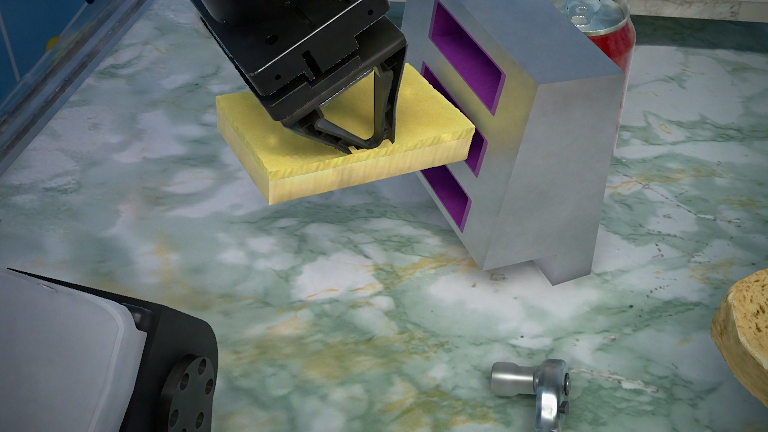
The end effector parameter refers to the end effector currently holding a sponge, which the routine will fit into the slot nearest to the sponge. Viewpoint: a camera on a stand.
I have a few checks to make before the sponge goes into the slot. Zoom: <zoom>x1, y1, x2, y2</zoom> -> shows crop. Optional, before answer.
<zoom>160, 0, 550, 390</zoom>
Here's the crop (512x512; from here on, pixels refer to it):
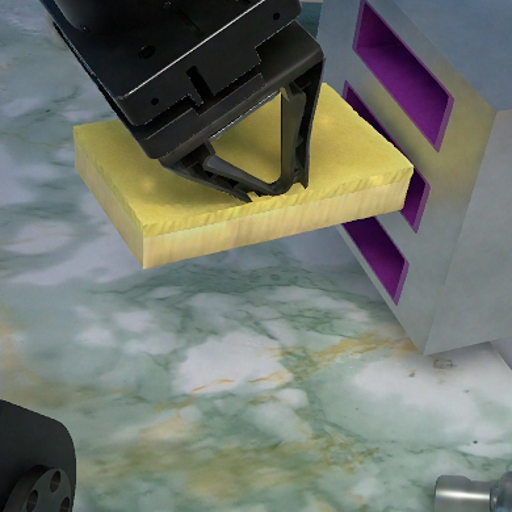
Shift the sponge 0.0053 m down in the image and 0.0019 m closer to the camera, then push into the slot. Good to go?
Not yet. Tilt the sponge's rear end 2.8° up in the image and 4.8° farther from the camera, pivoting on its leading end. Twist it 2.7° clockwise, as seen from its rear end. Then make that move, and guide it straight in.
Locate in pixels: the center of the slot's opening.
(380, 153)
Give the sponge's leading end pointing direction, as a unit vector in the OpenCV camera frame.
[0.87, -0.22, 0.45]
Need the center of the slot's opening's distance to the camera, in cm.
47.2 cm
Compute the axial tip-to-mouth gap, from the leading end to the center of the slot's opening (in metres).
0.0055
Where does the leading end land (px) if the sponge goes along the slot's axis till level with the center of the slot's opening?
(376, 141)
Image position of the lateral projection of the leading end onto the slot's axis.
(368, 155)
